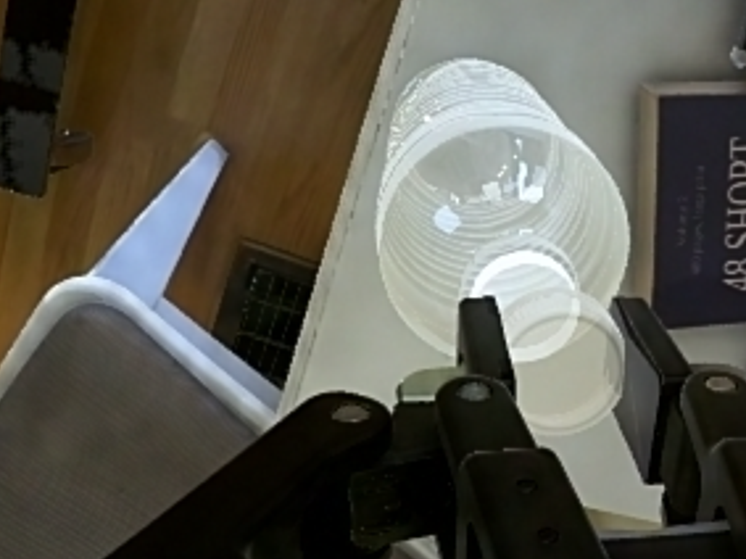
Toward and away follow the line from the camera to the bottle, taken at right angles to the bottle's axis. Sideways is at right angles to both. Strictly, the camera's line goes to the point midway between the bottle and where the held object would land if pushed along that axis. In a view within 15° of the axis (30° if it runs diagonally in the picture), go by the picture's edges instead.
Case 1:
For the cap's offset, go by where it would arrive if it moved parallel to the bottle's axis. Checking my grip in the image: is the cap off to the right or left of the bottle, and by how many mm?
Right, 2 mm

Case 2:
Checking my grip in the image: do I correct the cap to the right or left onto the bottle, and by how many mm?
Left, 2 mm

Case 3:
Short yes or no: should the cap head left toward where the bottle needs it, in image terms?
Yes

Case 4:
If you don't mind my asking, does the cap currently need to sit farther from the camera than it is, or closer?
closer

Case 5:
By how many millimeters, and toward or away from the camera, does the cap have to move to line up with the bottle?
9 mm toward the camera.

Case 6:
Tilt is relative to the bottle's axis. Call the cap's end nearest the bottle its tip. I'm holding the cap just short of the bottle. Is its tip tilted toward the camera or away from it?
Away from the camera.

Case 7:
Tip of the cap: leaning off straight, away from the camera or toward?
Away

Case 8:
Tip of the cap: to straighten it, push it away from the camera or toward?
Toward
